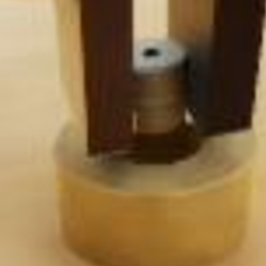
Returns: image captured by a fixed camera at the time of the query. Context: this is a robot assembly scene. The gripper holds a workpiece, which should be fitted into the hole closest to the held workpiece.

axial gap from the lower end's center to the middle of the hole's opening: 4.2 mm
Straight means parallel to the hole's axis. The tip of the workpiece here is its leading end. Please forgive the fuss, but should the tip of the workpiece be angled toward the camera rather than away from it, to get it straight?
Yes
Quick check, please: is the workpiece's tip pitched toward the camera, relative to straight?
No
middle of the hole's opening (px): (154, 139)
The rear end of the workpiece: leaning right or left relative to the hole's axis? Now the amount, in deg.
1 degree left
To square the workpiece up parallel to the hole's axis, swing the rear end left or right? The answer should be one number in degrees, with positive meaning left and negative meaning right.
-1
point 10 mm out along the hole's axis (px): (156, 78)
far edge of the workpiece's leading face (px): (152, 96)
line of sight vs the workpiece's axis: 57 degrees
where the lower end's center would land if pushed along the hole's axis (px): (151, 140)
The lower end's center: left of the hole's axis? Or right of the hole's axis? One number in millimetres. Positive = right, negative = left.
-0.5
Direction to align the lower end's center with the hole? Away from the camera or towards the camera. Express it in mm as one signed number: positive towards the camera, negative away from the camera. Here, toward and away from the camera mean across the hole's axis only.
-0.2
